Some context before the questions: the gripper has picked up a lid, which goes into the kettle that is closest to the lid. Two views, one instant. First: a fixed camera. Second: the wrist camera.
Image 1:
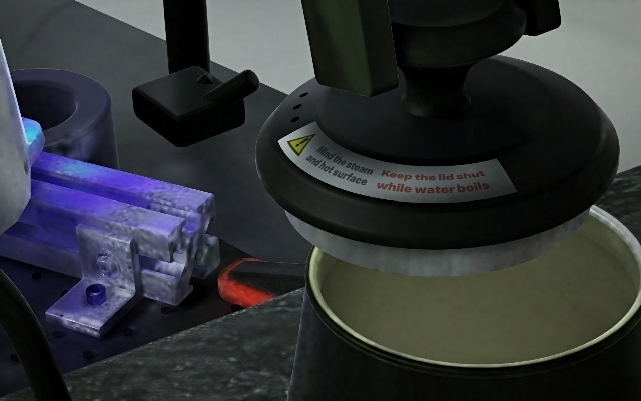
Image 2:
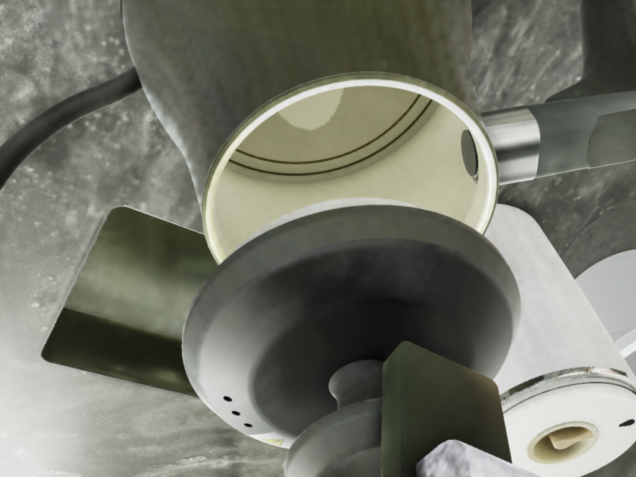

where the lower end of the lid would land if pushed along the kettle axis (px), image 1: x=437, y=281
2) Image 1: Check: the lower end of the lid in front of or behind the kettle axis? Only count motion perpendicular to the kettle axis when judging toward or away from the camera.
in front
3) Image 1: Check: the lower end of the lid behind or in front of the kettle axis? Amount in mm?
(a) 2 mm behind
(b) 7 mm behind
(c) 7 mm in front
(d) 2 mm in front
c
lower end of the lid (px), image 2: x=346, y=308
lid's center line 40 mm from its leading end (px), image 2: x=378, y=451
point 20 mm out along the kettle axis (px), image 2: x=367, y=265
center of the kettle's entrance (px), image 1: x=477, y=265
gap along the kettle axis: 24 mm
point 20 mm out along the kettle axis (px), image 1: x=478, y=192
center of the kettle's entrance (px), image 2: x=353, y=216
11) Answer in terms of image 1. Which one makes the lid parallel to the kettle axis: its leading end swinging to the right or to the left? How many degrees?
0 degrees
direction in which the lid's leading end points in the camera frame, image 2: [-0.12, -0.63, 0.77]
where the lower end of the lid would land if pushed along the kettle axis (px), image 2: x=332, y=246
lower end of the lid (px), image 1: x=436, y=192
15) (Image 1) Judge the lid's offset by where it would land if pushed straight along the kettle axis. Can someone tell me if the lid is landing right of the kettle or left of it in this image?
It's landing left of it.
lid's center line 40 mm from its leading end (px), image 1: x=435, y=29
